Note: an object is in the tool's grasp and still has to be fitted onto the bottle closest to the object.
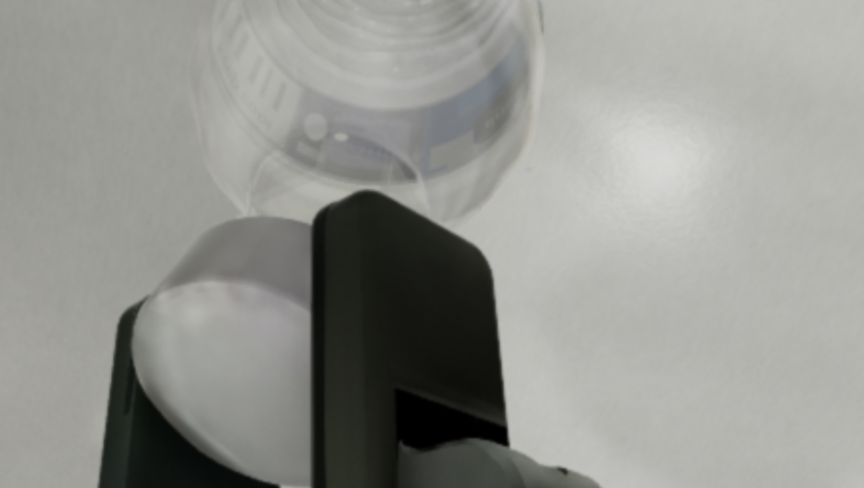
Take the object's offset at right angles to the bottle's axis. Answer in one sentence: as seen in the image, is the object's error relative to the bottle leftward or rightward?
Its error is leftward.
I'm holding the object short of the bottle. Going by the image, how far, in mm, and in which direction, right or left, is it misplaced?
2.0 mm, left
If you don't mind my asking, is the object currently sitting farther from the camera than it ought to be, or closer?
closer
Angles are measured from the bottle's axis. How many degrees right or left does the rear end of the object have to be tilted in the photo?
12° right.
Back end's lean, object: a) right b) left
b
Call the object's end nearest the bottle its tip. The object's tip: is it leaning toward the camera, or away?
toward
